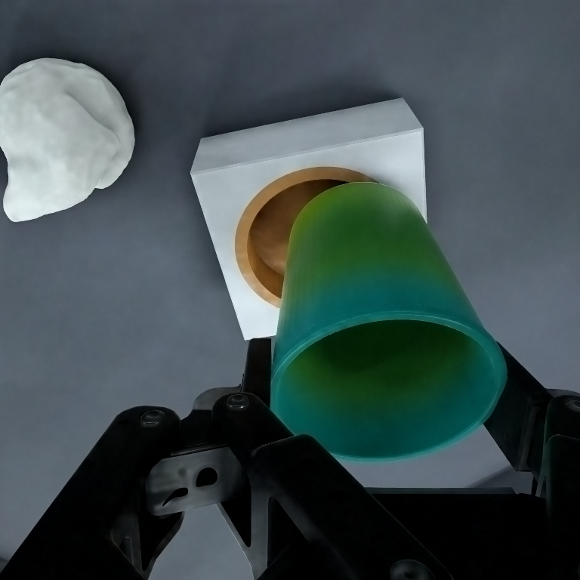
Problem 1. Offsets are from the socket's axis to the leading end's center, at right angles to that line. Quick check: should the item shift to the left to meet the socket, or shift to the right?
It should shift to the left.
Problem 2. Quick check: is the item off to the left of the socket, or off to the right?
It's off to the right.
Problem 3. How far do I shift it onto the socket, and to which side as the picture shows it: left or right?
14 mm to the left
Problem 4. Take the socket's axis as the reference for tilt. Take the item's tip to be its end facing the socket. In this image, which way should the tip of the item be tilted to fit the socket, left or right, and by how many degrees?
Left, 2 degrees
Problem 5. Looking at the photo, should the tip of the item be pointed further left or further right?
It should be pointed further left.
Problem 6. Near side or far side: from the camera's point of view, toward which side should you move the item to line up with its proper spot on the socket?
Far side
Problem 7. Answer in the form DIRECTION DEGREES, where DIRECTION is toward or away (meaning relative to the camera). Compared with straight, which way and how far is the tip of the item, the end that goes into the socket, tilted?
toward 5
